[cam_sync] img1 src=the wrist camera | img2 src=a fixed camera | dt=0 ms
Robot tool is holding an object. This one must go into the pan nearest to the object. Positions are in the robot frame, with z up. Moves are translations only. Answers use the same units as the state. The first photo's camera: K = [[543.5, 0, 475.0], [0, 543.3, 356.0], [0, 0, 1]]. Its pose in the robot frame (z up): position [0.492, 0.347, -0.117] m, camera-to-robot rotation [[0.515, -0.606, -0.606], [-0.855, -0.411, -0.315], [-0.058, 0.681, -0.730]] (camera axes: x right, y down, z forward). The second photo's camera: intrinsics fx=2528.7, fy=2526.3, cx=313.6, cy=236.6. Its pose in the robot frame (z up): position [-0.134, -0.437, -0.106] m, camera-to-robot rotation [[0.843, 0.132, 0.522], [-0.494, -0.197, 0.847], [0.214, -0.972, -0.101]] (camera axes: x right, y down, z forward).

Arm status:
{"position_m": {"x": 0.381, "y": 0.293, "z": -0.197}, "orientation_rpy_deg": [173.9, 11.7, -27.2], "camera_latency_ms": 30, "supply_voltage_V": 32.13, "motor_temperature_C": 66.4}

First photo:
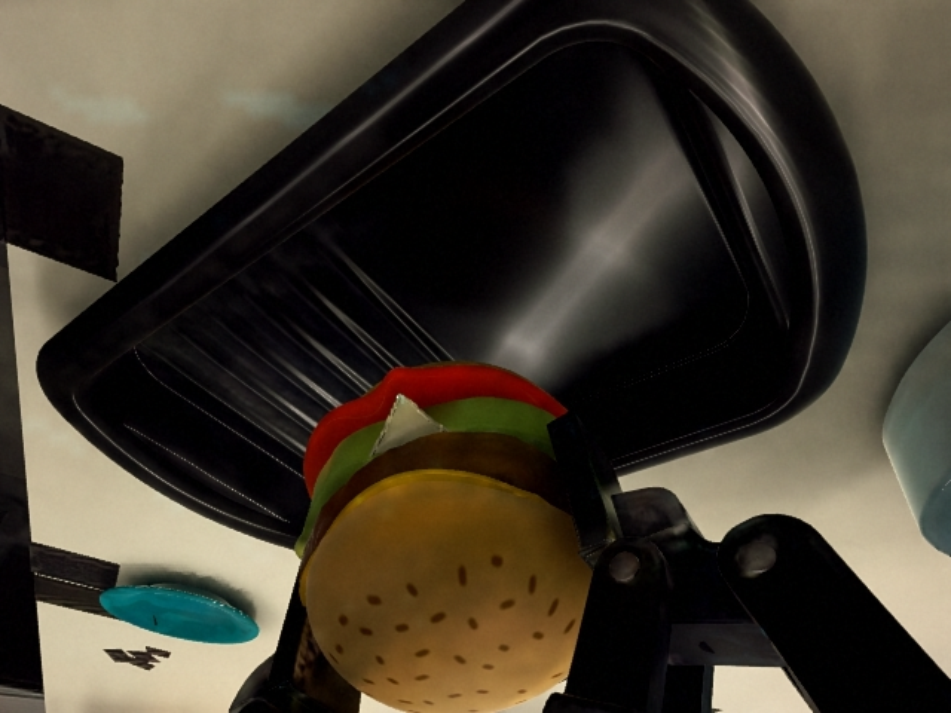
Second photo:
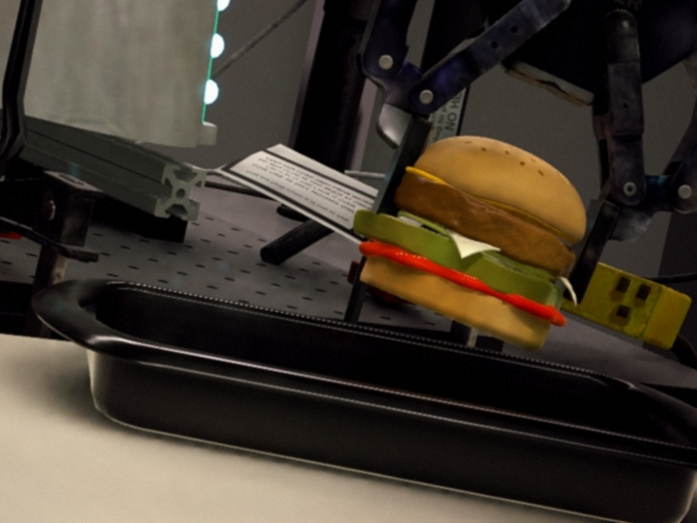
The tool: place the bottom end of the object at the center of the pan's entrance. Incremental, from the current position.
{"x": -0.008, "y": 0.015, "z": -0.021}
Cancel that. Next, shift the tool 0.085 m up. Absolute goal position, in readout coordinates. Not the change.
{"x": 0.381, "y": 0.293, "z": -0.112}
